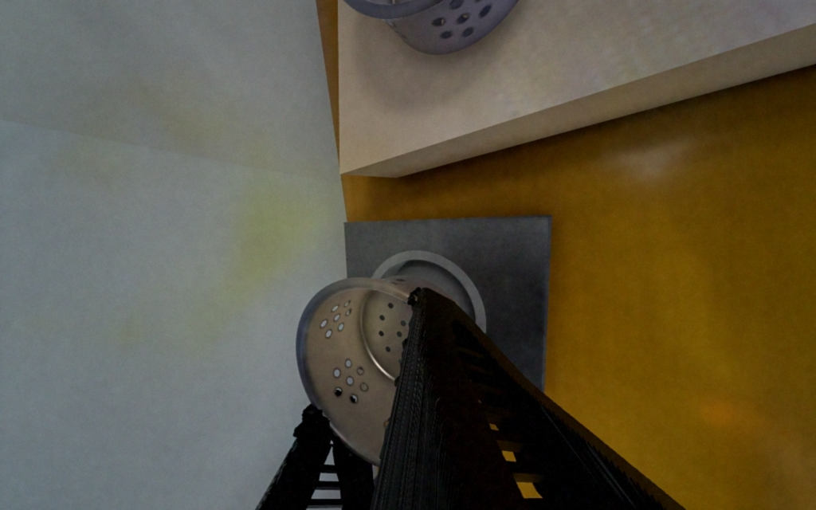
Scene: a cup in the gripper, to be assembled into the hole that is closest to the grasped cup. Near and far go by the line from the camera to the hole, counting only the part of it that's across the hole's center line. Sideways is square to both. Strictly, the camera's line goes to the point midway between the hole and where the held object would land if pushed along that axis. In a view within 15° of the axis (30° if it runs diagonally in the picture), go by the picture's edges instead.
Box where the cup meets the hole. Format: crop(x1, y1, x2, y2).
crop(310, 210, 540, 440)
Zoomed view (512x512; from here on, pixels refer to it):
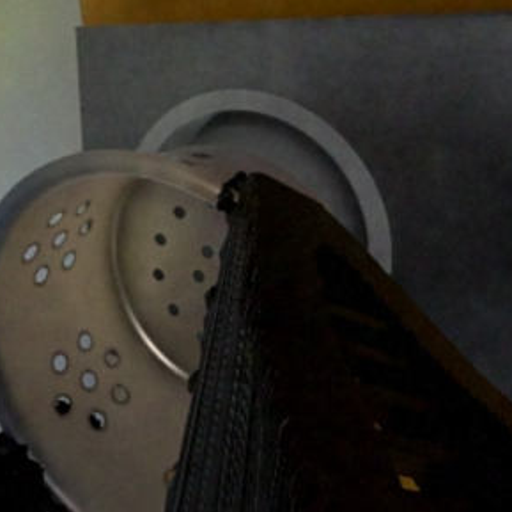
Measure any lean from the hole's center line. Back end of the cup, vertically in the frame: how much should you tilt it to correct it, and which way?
3°, up
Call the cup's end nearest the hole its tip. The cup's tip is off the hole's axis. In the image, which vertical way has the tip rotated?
Up
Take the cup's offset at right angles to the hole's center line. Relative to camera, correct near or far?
Far
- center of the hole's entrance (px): (242,233)
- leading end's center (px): (226,276)
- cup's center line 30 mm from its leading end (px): (155,356)
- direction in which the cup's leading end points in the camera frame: [0.41, -0.17, 0.90]
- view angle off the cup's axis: 36 degrees
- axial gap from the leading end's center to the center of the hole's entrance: 29 mm
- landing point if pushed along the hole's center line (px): (273,232)
